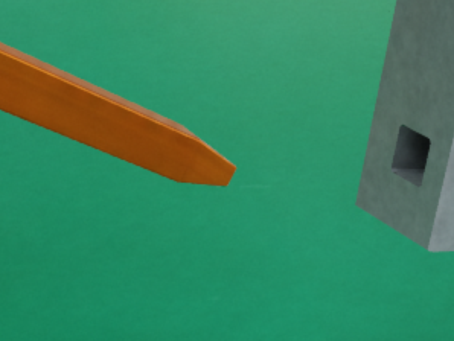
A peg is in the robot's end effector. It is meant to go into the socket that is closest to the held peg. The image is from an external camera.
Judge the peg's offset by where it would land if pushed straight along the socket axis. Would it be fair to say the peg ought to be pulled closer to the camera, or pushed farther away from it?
pulled
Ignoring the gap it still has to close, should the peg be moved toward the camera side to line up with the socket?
Yes
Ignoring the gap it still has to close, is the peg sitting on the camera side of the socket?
No
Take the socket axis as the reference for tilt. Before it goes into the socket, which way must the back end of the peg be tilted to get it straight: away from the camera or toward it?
The back end must be tilted 4° away from the camera.
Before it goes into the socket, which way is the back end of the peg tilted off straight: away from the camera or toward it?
The back end is tilted 4° toward the camera.
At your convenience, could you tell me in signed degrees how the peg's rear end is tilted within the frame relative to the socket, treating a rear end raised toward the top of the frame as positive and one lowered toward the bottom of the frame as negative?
+20°
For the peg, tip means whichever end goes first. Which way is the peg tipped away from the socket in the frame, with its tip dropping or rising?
dropping
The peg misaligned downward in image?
Yes
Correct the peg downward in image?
No
